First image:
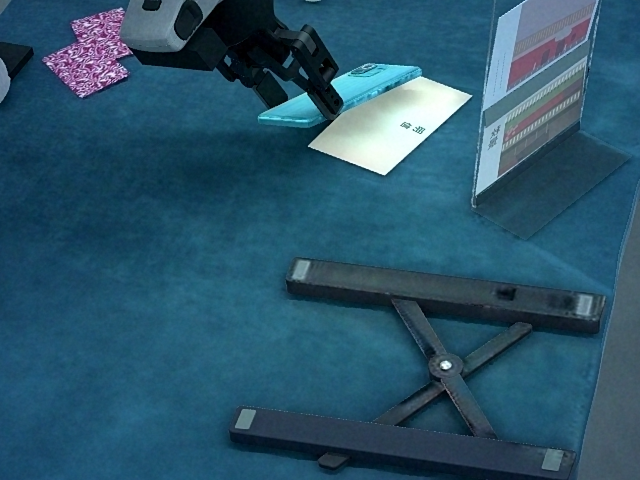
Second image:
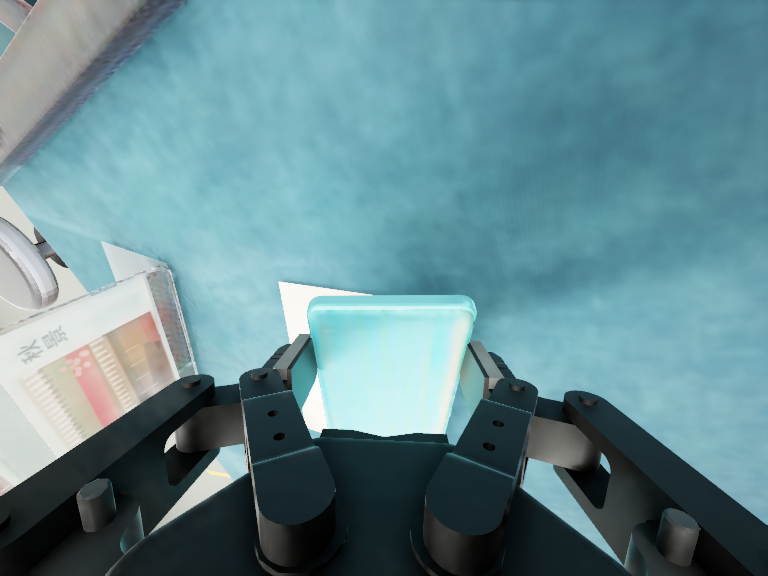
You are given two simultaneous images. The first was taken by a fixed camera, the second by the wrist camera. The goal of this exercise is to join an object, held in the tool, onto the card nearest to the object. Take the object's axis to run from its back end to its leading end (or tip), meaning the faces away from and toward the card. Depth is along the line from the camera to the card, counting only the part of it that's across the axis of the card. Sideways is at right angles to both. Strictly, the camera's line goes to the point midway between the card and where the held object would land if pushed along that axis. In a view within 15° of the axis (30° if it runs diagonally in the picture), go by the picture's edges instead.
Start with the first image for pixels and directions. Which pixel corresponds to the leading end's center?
(341, 98)
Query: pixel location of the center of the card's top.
(389, 119)
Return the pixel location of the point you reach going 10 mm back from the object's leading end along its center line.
(339, 88)
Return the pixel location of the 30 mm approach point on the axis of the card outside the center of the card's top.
(387, 93)
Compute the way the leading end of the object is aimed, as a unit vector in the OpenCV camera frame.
[0.18, 0.92, 0.35]
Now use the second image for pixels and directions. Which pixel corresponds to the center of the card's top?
(350, 379)
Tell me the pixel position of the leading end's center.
(384, 396)
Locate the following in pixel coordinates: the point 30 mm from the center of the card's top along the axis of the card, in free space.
(330, 414)
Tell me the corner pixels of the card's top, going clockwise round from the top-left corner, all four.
(271, 277), (422, 302), (416, 464), (305, 428)
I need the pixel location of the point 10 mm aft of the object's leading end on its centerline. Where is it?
(383, 414)
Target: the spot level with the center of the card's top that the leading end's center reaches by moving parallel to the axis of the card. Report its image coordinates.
(399, 363)
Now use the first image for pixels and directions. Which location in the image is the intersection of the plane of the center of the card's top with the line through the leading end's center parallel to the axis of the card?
(343, 121)
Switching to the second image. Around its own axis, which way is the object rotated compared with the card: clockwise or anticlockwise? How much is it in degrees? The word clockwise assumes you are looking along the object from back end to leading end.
Clockwise, 4 deg
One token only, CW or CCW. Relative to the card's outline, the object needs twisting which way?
CCW
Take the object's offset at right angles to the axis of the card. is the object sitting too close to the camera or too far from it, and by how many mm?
too close to the camera, 36.1 mm
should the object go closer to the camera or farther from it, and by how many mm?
farther from the camera, 36.1 mm
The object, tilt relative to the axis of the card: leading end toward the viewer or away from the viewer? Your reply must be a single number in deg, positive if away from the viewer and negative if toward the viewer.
-6
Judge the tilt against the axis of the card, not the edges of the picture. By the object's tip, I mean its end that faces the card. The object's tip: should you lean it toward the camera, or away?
away
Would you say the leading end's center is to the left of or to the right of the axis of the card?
Right
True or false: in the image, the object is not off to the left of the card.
True
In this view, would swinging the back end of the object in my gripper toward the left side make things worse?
No
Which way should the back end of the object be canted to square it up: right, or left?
It should be canted left.
